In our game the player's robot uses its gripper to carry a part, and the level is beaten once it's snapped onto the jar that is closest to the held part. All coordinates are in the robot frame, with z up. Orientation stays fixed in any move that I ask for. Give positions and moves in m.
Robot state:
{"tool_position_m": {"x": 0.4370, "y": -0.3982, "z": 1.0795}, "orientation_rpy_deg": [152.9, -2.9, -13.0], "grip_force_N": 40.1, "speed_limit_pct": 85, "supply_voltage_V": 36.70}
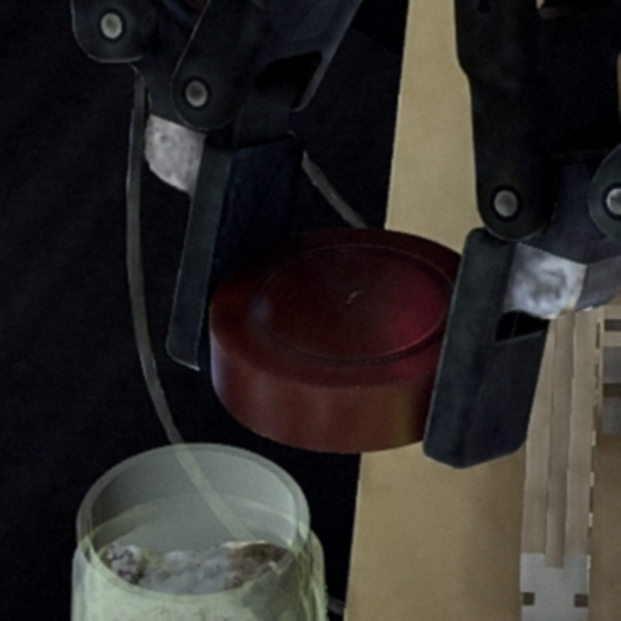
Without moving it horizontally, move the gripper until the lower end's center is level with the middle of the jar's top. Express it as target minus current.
{"x": 0.0000, "y": 0.0000, "z": -0.0340}
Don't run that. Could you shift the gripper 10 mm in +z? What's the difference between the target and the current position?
{"x": 0.0000, "y": 0.0000, "z": 0.0100}
